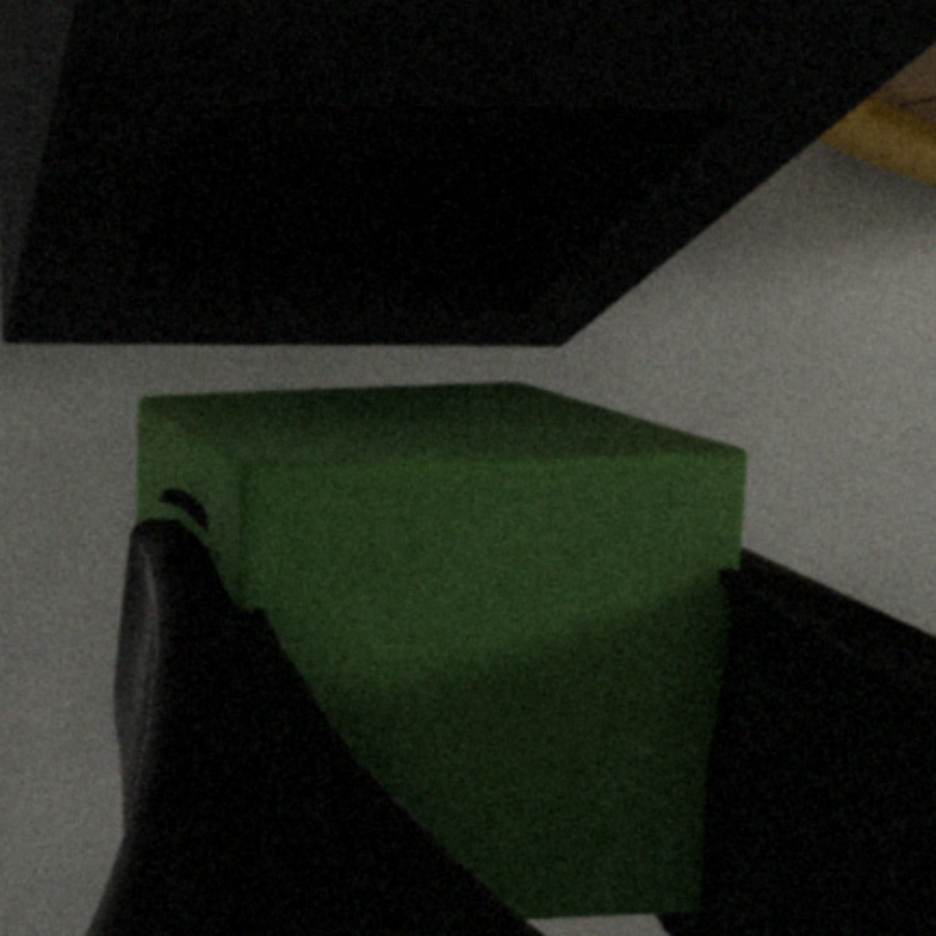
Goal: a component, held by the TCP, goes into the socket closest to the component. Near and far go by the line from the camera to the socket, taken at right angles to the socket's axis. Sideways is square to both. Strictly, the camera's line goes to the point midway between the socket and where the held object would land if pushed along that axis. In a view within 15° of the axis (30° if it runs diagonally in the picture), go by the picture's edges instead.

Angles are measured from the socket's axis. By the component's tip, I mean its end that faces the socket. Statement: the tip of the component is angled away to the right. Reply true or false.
true
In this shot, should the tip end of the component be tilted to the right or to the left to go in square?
It should be tilted to the left.
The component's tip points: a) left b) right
b
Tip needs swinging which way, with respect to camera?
Away from the camera.
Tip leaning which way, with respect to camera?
Toward the camera.
